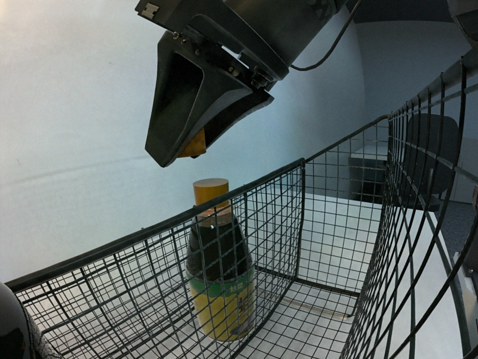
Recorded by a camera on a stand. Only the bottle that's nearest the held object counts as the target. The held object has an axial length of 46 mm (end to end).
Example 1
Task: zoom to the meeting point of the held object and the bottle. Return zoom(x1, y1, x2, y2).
zoom(130, 100, 290, 260)
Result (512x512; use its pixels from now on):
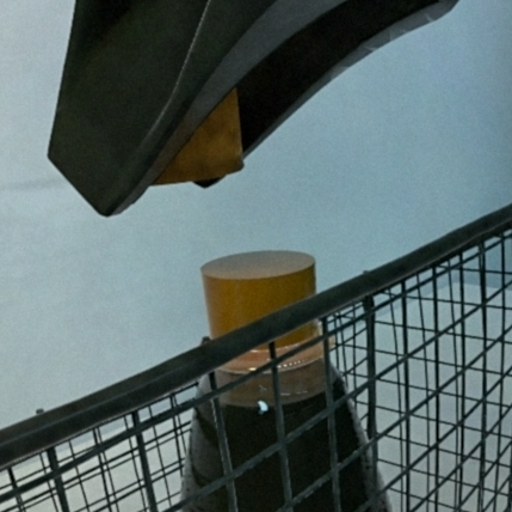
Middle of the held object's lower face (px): [174, 175]
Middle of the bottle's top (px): [257, 263]
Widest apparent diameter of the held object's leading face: 141 px
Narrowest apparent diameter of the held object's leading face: 16 px
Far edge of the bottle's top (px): [253, 251]
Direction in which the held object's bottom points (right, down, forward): [0.06, 0.97, 0.25]
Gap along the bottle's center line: 20.3 mm
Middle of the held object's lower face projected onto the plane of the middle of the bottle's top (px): [183, 266]
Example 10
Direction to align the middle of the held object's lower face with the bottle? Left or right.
Right
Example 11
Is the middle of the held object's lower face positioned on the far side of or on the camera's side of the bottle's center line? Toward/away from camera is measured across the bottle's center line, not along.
Far side
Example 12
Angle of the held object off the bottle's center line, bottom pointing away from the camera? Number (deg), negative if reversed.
1
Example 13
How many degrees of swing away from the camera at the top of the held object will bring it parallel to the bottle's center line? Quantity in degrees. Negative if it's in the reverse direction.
1
